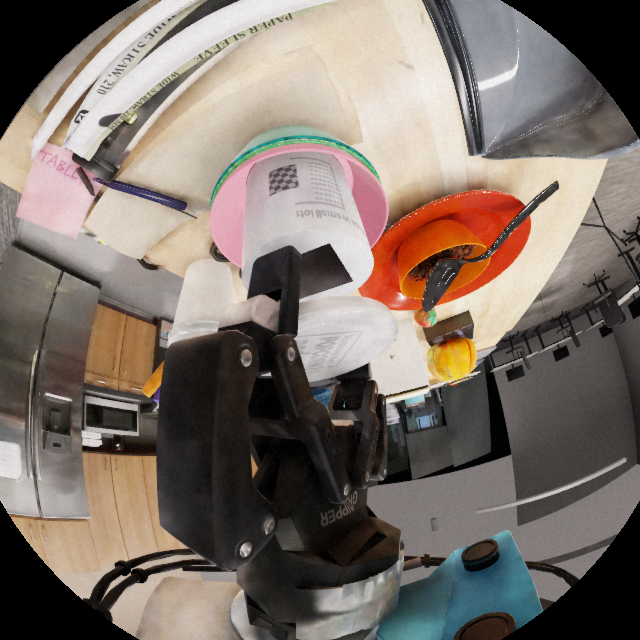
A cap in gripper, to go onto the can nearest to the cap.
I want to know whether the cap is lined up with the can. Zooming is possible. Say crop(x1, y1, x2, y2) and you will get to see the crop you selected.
crop(190, 120, 460, 390)
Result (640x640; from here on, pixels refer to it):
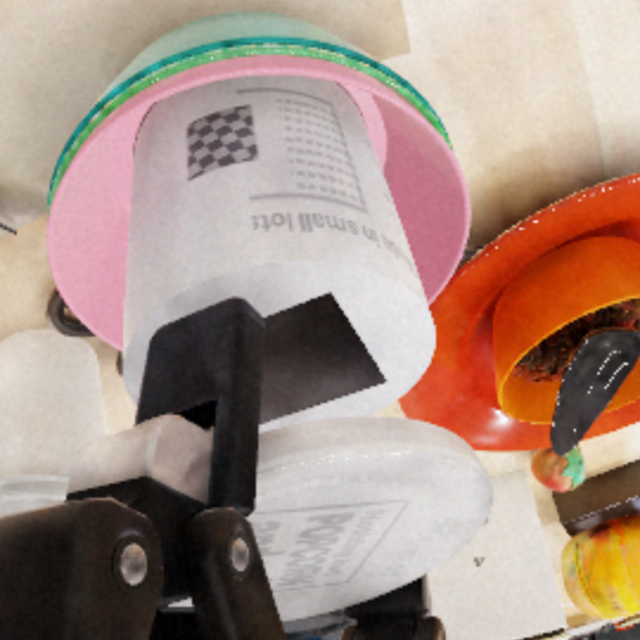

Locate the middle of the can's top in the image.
(281, 372)

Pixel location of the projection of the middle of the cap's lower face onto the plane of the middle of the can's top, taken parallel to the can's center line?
(279, 375)

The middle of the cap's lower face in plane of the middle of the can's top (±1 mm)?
No

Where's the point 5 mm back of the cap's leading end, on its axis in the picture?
(309, 550)

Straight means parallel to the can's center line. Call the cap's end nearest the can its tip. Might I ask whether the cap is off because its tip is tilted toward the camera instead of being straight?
No

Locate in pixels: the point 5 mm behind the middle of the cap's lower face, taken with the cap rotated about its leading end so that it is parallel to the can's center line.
(308, 551)

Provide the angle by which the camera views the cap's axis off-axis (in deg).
65 degrees

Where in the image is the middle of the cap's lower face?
(304, 528)

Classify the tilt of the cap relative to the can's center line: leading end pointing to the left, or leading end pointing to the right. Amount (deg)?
Left, 4 degrees

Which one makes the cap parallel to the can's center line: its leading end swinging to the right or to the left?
Right

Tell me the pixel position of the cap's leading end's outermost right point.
(477, 486)

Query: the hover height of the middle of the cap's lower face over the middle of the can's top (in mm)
39 mm

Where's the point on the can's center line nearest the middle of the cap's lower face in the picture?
(306, 526)

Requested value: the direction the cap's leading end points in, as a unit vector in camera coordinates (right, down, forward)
[-0.22, -0.84, 0.50]
